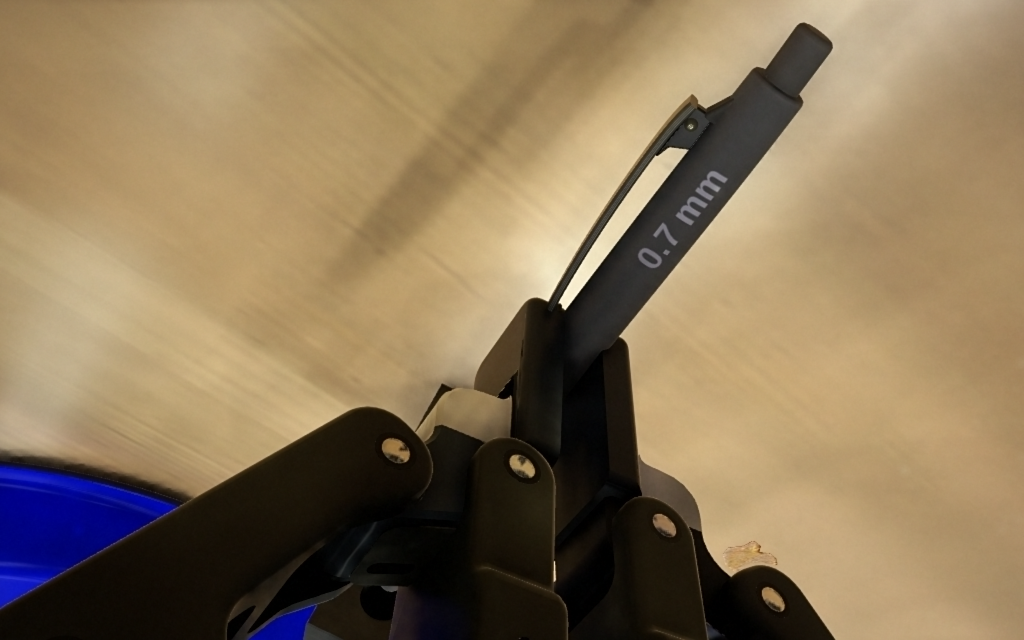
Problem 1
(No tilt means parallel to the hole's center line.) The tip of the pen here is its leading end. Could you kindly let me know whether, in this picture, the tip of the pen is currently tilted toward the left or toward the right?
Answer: The tip is tilted toward the left.

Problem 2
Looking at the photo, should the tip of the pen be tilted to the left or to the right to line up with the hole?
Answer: To the right.

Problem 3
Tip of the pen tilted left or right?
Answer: Left

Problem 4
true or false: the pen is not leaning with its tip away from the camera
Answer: true

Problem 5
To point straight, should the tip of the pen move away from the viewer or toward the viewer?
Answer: away
